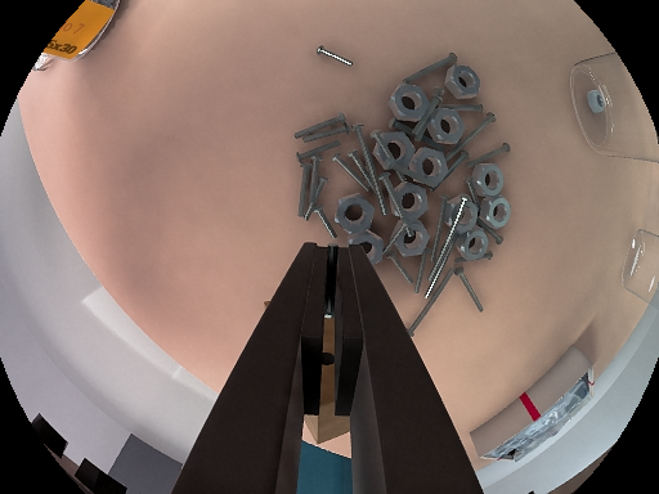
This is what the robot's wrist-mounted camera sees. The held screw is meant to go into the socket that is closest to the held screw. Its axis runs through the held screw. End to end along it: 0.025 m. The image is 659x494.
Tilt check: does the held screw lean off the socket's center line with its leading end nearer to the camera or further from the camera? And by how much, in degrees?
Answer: nearer, 1.3°
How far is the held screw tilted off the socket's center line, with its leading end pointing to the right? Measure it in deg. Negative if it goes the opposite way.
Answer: -0.1
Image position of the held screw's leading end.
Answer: (329, 316)
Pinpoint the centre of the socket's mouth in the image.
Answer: (326, 358)
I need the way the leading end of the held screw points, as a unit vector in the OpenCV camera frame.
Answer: [-0.04, 0.96, 0.29]
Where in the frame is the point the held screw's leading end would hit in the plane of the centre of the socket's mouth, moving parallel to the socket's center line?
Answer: (326, 362)
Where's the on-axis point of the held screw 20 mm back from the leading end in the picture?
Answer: (332, 259)
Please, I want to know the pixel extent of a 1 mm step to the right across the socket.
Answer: 2.6
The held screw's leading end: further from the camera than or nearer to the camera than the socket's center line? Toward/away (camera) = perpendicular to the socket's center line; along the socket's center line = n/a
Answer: nearer
